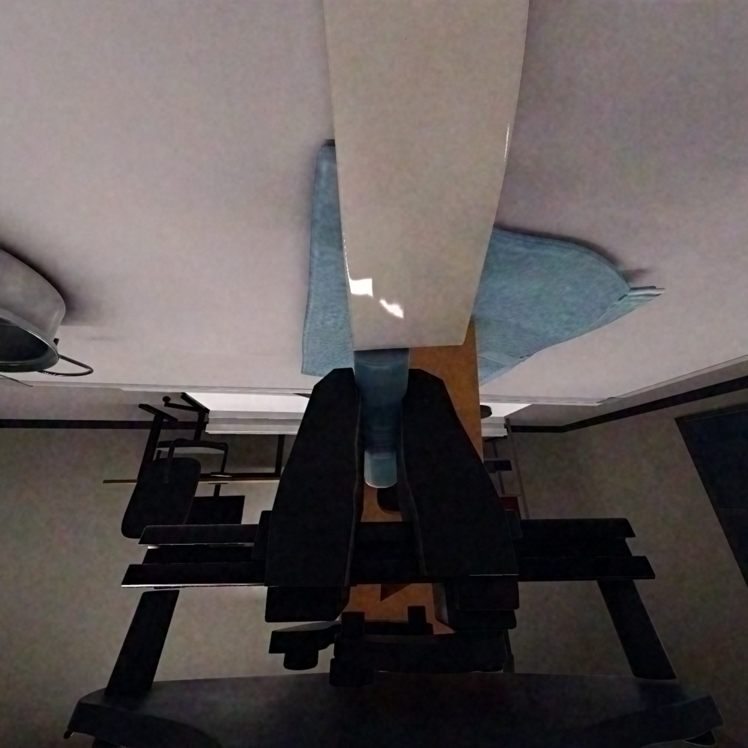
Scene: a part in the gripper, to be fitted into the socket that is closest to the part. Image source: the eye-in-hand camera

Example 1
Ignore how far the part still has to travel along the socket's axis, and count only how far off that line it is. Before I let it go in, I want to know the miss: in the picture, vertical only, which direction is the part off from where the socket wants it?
Up
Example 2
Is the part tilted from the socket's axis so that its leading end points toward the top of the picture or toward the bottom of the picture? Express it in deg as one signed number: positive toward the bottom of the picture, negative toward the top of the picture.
26
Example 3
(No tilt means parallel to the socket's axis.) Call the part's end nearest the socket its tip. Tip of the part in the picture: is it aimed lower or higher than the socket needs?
lower
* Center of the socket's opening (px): (396, 492)
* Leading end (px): (381, 486)
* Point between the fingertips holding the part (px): (380, 388)
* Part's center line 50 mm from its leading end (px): (381, 401)
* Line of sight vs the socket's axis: 3°
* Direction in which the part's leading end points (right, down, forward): [0.02, 0.75, 0.66]
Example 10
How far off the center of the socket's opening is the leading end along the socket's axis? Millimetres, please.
Hard to tell when looking along the axis: probably 0 to 4 mm. A side view would settle it.
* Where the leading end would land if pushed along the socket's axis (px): (381, 486)
